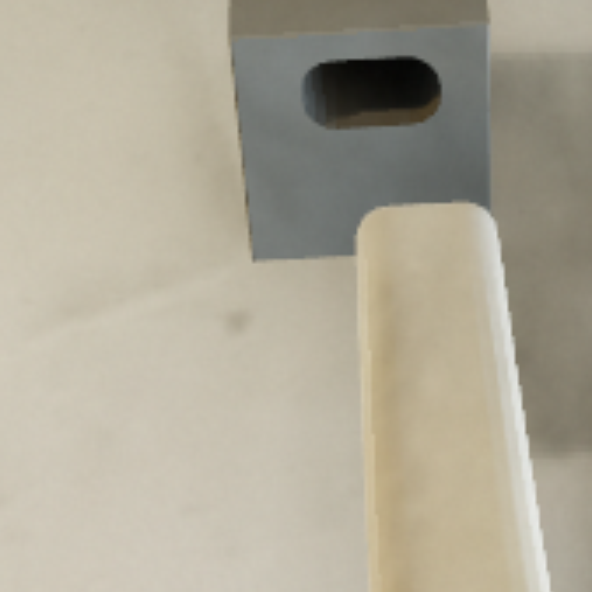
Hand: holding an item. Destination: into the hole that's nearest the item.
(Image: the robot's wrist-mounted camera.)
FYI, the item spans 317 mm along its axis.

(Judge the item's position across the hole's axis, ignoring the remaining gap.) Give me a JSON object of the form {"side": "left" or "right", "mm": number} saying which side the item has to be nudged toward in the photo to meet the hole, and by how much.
{"side": "left", "mm": 5}

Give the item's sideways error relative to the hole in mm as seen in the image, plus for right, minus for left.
+5 mm

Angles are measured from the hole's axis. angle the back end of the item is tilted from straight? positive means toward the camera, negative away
+10°

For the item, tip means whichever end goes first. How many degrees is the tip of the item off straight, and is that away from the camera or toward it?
10°, away from the camera

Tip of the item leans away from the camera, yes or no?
Yes
